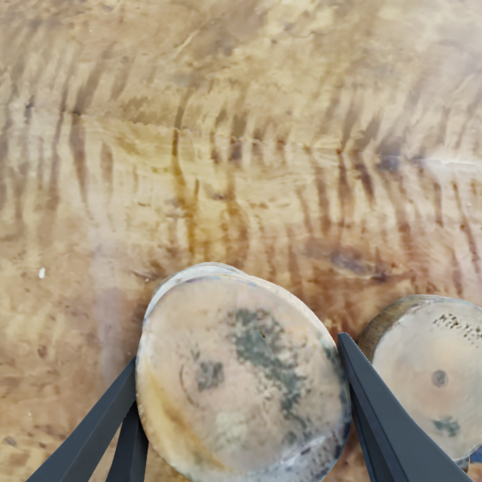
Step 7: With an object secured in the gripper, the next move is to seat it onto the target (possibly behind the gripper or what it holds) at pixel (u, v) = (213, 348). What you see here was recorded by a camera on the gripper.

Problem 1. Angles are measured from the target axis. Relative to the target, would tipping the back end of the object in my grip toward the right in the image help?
Yes

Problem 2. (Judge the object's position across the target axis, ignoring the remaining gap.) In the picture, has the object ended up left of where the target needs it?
No

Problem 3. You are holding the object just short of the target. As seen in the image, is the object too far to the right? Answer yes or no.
Yes
